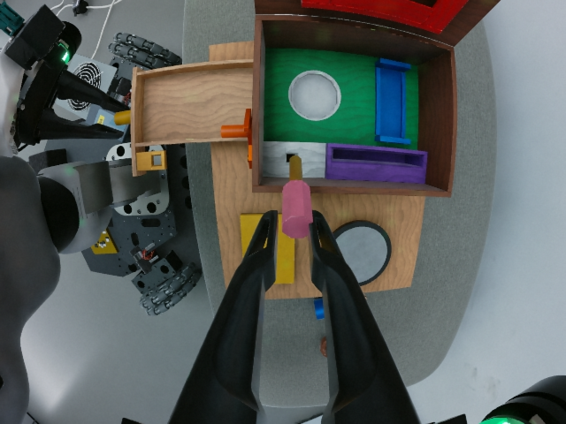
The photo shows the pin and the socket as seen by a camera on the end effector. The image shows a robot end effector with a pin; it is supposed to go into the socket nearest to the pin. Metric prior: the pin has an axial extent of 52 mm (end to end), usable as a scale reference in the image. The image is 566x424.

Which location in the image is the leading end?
(295, 158)
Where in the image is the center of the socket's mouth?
(291, 159)
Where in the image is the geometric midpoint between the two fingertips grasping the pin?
(296, 211)
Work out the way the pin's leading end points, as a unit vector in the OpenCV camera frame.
[0.03, -0.65, 0.76]
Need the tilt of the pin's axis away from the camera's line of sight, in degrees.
28°
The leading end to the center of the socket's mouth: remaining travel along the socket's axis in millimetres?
Can't tell exactly from nearly end-on: about 29 to 47 mm. A side view would help.
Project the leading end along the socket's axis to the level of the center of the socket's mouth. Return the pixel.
(290, 154)
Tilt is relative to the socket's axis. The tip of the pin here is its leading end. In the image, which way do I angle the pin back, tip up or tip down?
Tip down
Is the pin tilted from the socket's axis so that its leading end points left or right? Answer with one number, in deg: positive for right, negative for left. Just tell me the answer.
3
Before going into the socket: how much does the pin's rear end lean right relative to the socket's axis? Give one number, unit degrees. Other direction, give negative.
-3
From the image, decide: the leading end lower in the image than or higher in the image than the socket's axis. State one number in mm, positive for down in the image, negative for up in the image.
-3.1
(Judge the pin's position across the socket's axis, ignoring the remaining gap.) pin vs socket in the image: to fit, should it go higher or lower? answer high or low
low
